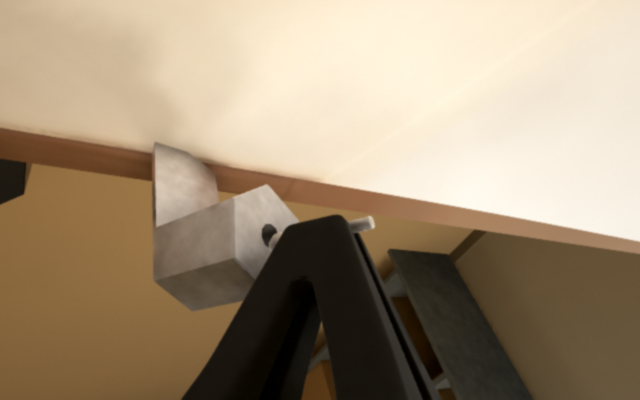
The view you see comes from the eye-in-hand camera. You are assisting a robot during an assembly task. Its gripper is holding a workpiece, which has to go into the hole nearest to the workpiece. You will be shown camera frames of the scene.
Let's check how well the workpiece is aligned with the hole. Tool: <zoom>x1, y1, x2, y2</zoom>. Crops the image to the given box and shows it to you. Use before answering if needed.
<zoom>220, 140, 430, 350</zoom>
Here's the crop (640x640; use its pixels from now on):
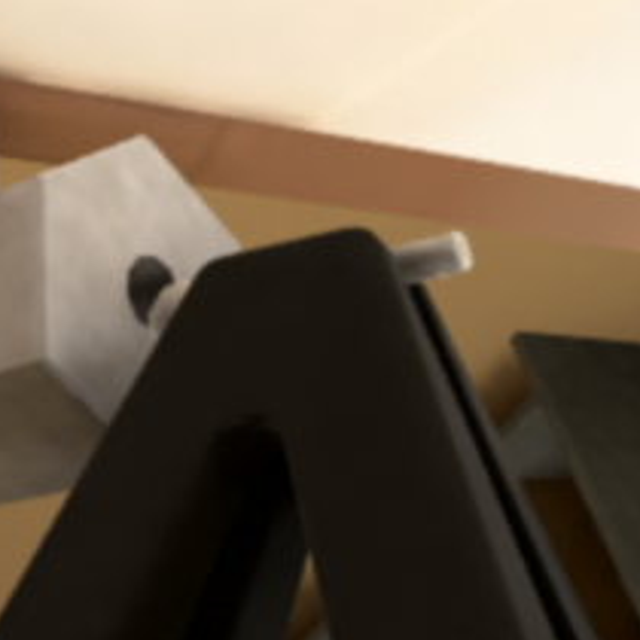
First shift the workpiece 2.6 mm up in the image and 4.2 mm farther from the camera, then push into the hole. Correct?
No. Tilt the workpiece's rear end 2° up in the image and 4° closer to the camera, pivoting on its leading end. Then make that move, and guide it straight in.
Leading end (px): (161, 325)
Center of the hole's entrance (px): (154, 293)
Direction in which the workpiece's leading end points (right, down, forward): [-0.86, 0.24, 0.44]
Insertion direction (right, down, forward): [-0.82, 0.27, 0.51]
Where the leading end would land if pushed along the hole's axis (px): (131, 333)
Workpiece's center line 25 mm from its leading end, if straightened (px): (438, 246)
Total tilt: 5°
